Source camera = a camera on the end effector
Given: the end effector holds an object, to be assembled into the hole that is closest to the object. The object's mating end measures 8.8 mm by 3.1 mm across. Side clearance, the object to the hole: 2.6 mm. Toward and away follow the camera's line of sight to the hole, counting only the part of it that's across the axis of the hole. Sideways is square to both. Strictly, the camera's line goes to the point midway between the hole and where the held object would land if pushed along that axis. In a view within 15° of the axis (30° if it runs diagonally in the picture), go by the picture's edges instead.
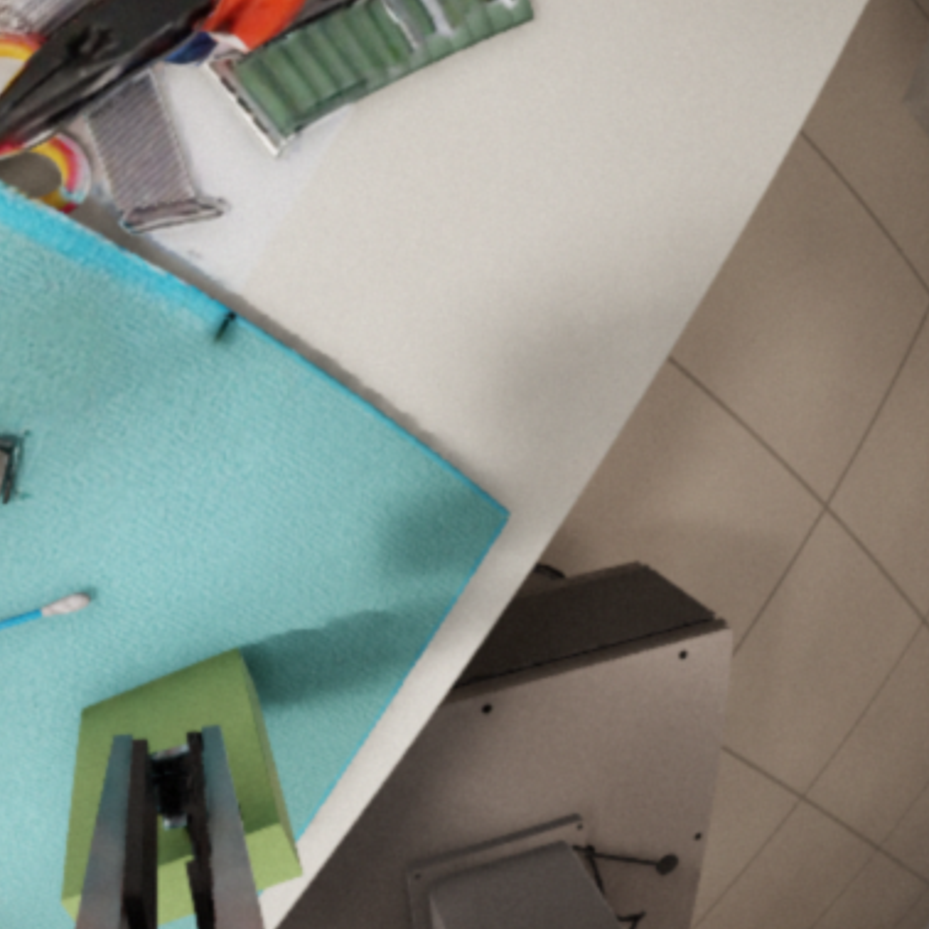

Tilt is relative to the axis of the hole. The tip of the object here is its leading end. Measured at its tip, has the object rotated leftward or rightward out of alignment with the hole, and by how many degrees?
Leftward, 10°
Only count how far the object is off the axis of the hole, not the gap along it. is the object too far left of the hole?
yes
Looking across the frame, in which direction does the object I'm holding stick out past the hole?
To the left.
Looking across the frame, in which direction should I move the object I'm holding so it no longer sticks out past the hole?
To the right.
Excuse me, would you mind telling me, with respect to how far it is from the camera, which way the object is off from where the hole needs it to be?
Too near the camera
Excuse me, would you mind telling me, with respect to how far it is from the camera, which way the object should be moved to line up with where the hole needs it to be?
Farther from the camera
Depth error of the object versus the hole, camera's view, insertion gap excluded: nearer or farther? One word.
nearer
